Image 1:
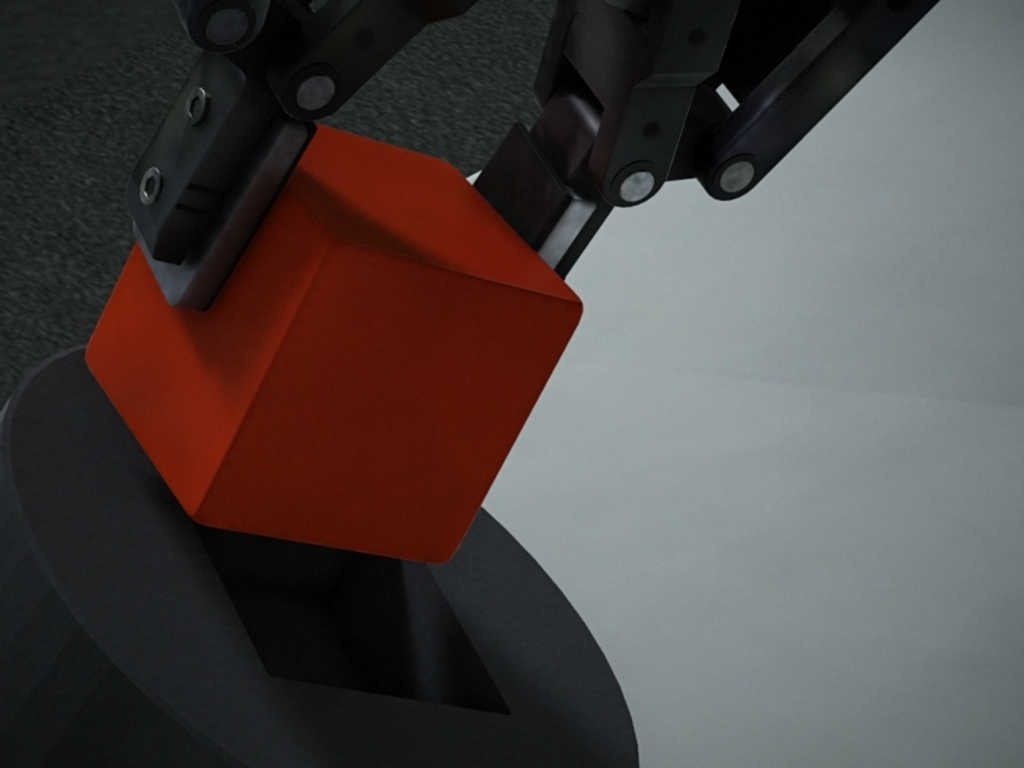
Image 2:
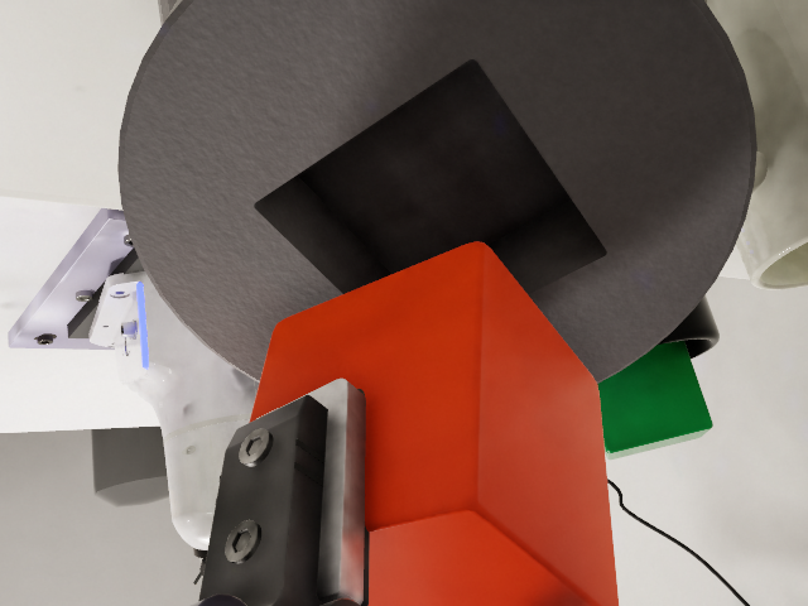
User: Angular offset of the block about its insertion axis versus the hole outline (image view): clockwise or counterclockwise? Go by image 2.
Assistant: clockwise
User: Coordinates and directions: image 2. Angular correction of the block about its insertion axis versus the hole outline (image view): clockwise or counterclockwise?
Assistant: counterclockwise
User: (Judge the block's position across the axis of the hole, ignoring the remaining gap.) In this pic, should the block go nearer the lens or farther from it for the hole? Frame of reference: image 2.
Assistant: Nearer
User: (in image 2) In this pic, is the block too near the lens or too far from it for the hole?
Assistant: Too far
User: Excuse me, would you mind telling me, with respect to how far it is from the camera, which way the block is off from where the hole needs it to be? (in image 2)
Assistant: Too far from the camera
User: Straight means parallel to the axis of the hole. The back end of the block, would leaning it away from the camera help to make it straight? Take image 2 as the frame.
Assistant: No
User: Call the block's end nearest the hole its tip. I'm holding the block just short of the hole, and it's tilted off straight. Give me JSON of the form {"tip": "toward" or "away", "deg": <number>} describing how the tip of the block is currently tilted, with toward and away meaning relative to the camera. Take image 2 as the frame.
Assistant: {"tip": "toward", "deg": 7.0}
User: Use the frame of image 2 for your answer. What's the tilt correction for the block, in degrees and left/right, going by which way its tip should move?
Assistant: 5.5° left
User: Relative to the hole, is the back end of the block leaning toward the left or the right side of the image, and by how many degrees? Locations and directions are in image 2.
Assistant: Toward the left side, 5.5 degrees
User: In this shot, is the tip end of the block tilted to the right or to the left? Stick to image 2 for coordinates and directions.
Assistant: It's tilted to the right.
